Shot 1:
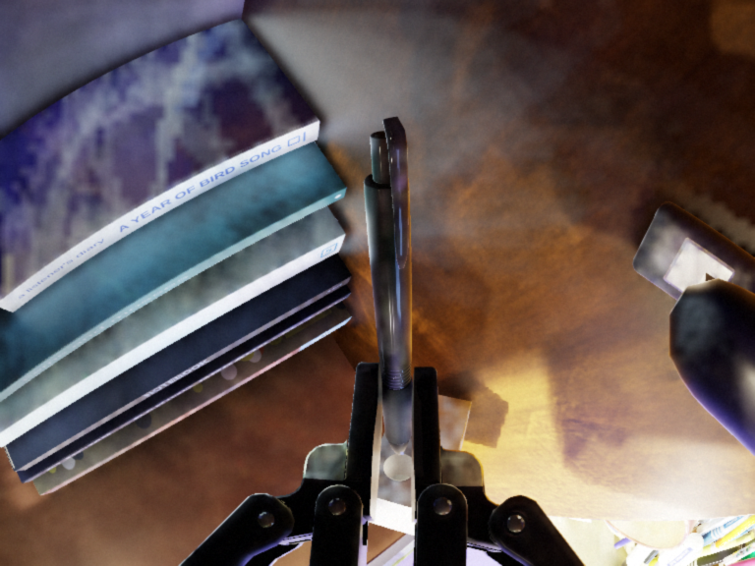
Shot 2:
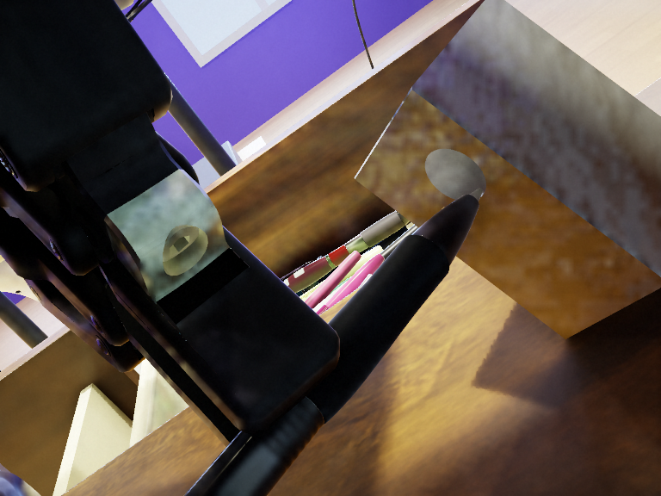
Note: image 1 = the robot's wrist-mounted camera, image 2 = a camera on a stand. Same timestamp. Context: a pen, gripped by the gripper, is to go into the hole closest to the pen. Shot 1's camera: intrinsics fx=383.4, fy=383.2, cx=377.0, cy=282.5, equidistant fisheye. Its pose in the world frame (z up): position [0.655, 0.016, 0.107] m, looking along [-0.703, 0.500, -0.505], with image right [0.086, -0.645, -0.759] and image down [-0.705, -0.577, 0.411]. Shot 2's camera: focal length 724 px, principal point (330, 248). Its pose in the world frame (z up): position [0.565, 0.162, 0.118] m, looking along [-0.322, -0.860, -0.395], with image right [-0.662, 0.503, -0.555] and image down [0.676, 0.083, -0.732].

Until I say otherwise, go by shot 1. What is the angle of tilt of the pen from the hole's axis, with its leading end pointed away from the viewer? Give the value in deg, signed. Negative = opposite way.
+5
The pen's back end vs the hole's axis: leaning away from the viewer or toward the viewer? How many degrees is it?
toward, 5°
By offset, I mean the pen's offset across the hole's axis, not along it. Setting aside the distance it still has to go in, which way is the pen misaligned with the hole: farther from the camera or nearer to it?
Farther
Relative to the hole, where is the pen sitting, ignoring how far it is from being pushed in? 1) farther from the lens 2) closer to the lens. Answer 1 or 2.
1
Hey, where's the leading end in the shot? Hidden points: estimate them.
(399, 454)
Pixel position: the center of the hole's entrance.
(399, 466)
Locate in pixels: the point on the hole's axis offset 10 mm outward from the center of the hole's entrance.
(399, 456)
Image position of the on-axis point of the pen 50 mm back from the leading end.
(396, 395)
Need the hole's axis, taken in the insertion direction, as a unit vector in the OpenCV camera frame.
[0.06, 0.82, 0.58]
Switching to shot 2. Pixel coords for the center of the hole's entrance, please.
(454, 175)
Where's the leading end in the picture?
(480, 189)
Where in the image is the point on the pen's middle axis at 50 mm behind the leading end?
(339, 358)
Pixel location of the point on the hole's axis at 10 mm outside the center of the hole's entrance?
(433, 206)
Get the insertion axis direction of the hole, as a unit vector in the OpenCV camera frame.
[0.54, -0.68, 0.50]
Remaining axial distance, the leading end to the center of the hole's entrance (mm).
0.6 mm
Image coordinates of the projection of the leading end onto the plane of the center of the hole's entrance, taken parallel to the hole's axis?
(482, 187)
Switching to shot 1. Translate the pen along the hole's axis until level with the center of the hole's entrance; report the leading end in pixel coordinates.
(399, 454)
